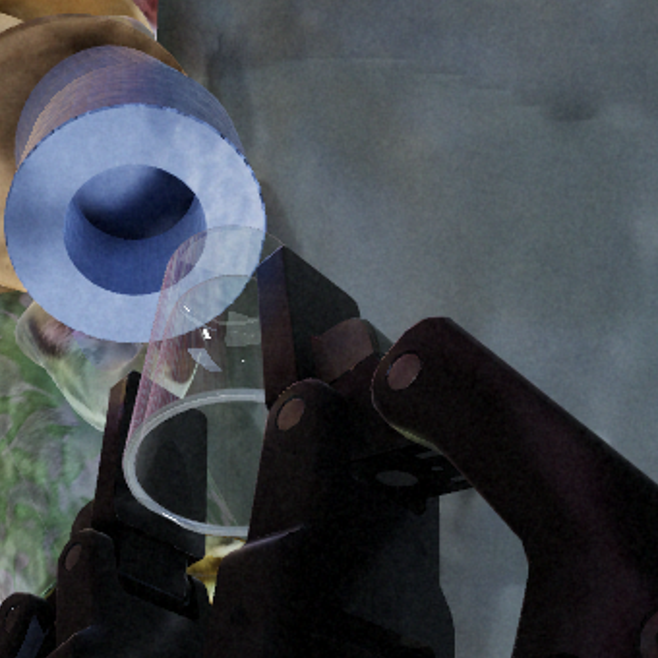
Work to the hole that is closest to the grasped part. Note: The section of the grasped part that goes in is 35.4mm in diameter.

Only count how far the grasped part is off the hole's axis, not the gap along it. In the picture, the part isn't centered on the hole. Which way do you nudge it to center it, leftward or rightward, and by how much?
Leftward, 21.4 mm
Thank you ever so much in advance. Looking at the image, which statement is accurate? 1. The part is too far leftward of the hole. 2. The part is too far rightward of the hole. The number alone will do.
2
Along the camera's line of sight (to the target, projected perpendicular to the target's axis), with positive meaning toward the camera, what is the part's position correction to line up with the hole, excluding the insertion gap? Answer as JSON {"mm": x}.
{"mm": 3.3}
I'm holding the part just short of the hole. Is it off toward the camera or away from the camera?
It's off away from the camera.
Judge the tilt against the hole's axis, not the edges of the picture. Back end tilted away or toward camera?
away
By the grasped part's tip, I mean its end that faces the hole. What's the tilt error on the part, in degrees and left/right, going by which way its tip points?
6.7° right
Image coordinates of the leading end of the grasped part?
(232, 278)
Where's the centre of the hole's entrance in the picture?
(134, 232)
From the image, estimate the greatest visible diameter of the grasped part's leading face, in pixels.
133
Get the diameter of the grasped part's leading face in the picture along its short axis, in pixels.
107
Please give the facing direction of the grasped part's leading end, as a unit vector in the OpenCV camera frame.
[0.01, -0.50, 0.87]
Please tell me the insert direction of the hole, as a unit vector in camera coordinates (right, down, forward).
[-0.09, -0.37, 0.93]
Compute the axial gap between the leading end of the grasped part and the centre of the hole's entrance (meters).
0.0241
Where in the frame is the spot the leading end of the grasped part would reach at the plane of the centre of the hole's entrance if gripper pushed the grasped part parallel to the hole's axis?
(220, 232)
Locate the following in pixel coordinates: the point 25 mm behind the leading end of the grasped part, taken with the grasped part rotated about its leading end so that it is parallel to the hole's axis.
(247, 337)
